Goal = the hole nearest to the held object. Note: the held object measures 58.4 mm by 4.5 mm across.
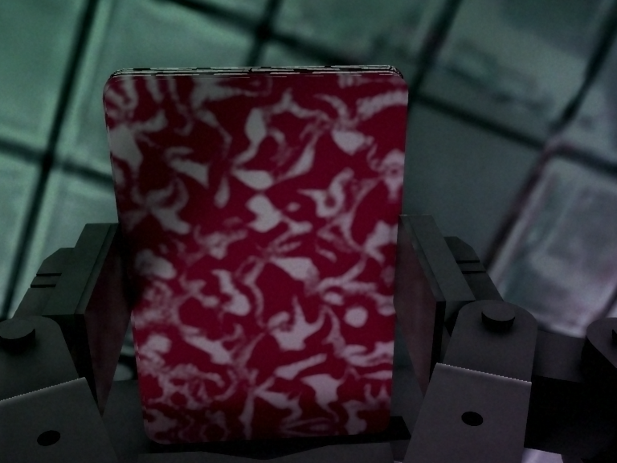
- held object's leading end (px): (268, 433)
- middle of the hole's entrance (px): (281, 434)
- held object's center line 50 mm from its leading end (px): (262, 250)
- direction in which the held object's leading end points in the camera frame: [0.00, 0.90, 0.44]
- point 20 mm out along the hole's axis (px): (279, 365)
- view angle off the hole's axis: 52°
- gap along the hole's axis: 0.9 mm
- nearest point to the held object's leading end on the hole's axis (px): (281, 432)
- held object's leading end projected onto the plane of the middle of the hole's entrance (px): (268, 435)

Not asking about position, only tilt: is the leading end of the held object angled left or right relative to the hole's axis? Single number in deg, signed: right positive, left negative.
0

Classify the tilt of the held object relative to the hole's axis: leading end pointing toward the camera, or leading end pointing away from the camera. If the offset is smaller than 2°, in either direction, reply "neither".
away

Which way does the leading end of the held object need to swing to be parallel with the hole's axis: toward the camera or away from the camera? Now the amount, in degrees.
toward, 3°

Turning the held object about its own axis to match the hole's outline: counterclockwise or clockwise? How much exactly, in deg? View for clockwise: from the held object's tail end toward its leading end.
counterclockwise, 1°

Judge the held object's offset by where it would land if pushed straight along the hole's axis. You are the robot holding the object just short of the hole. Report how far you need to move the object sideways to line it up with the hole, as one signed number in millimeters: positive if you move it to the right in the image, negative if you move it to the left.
+3.2 mm

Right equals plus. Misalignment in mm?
-3.2 mm
